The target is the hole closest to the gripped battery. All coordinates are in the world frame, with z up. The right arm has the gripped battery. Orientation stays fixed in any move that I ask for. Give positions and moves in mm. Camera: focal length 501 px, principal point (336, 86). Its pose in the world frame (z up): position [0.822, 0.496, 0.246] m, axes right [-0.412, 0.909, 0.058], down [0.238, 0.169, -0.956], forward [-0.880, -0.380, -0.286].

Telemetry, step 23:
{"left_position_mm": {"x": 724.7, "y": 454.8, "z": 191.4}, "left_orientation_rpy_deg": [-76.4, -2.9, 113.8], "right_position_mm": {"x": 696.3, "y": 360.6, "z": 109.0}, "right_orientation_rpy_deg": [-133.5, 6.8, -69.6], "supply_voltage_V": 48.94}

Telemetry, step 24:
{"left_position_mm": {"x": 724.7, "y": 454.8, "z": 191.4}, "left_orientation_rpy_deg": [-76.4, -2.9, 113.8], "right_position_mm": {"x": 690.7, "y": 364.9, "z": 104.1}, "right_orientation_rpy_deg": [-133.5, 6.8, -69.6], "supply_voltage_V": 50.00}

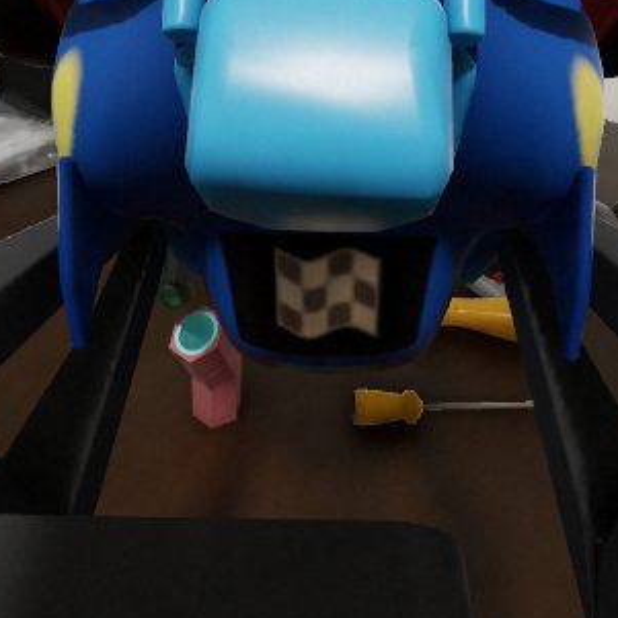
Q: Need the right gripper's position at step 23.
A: {"x": 696.3, "y": 360.6, "z": 109.0}
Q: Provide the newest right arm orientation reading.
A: [-133.5, 6.8, -69.6]
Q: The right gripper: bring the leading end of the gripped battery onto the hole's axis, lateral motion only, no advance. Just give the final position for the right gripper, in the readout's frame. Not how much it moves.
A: {"x": 694.6, "y": 370.2, "z": 101.9}
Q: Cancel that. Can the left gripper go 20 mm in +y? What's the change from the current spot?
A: {"x": 0.0, "y": 20.0, "z": 0.0}
